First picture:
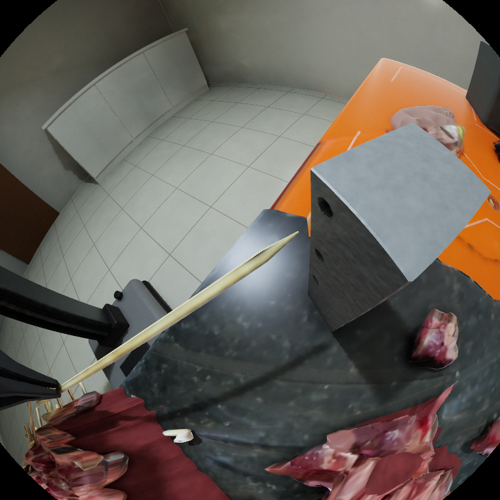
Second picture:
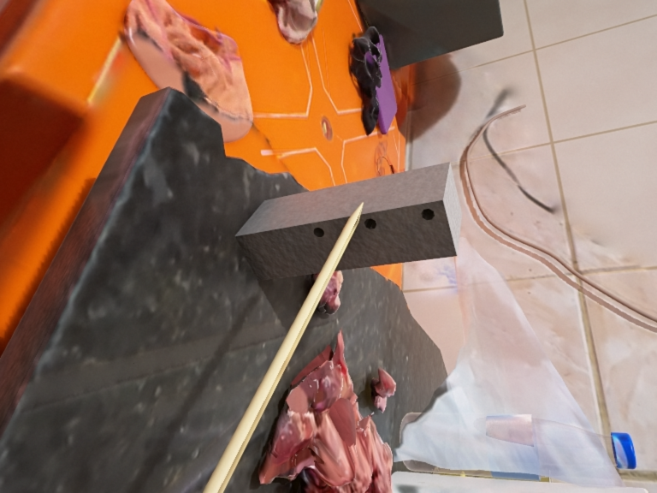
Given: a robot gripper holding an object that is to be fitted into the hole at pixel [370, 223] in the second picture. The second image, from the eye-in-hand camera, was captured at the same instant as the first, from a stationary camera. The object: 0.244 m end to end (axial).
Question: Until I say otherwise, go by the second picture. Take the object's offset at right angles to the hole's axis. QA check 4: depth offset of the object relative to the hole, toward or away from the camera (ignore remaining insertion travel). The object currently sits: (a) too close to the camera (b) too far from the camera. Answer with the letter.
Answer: a
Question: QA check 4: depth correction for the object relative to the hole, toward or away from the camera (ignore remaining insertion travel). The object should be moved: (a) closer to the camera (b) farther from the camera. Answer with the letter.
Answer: b
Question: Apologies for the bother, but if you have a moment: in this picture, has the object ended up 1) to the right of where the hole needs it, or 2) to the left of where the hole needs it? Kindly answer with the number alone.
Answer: 2
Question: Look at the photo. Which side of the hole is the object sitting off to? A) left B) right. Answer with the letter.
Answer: A
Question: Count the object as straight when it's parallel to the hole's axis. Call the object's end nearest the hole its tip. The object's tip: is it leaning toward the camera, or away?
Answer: toward
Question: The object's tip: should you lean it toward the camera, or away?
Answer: away
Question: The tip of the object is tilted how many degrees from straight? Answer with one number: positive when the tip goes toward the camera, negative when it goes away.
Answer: +5.2°
